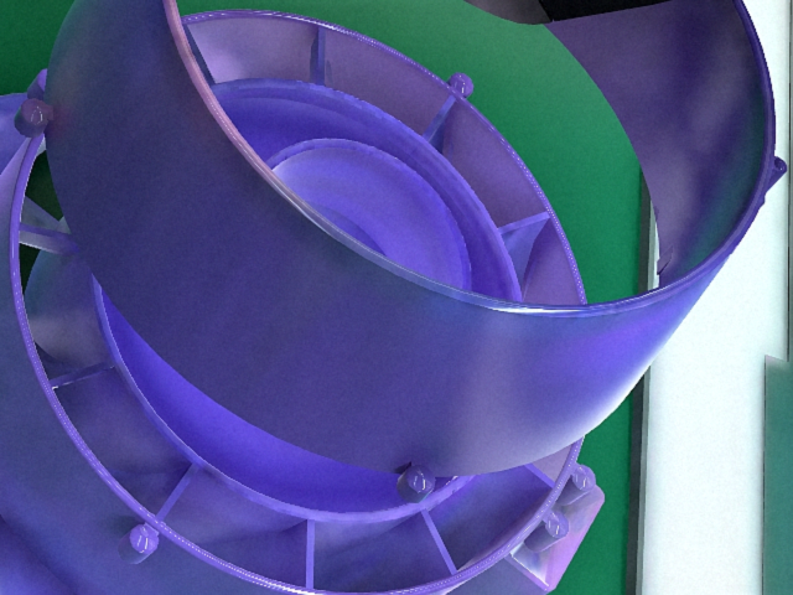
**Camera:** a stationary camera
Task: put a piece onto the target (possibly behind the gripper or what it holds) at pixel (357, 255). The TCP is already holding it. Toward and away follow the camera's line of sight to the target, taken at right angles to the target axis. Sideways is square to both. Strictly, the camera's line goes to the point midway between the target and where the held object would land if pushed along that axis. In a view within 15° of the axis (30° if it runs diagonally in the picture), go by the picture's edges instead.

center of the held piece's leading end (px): (369, 175)
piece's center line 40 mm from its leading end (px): (458, 50)
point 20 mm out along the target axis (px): (405, 211)
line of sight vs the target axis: 37°
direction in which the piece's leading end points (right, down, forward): [-0.40, 0.51, 0.76]
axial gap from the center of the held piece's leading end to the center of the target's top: 14 mm
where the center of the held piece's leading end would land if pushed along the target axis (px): (336, 207)
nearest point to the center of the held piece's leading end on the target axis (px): (391, 224)

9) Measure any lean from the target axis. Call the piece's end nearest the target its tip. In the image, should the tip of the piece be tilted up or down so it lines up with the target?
up

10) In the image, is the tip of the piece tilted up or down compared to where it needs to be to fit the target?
down

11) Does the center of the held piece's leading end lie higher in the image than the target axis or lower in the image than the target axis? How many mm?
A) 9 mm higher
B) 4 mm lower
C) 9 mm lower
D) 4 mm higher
A

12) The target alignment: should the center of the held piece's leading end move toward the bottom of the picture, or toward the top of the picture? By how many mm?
down, 9 mm
